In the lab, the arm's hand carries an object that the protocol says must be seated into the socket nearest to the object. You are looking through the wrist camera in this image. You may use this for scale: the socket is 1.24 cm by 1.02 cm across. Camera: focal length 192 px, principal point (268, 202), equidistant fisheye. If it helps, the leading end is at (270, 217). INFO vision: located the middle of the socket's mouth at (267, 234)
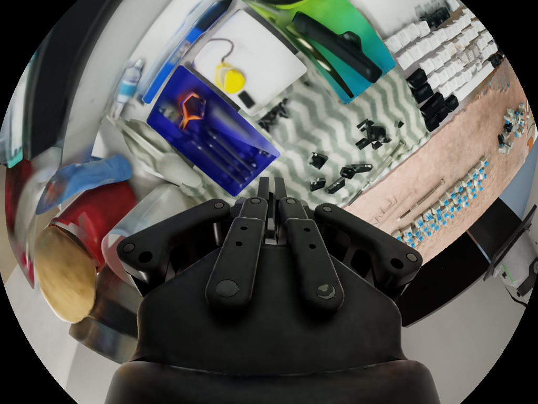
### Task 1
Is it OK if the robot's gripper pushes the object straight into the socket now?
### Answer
No. Turn the object 26° anticlockwise, as seen from its tail end. Then guide it straight in.

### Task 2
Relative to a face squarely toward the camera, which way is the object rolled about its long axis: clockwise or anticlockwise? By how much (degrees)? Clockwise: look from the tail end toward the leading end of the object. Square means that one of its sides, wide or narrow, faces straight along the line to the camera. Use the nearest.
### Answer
Hard to tell from this view: somewhere between 31° clockwise and 4° anticlockwise. I'd look again from closer, or from another side.

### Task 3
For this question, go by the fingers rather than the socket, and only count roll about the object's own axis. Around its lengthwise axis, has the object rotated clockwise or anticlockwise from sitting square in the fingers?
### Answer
clockwise
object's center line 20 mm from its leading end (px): (273, 196)
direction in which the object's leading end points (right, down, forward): [-0.09, 0.82, 0.56]
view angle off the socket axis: 46°
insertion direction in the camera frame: [-0.10, 0.82, 0.57]
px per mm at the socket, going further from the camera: 0.8
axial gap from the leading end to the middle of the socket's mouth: 19.0 mm
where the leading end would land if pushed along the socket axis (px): (268, 234)
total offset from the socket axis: 0.3 mm
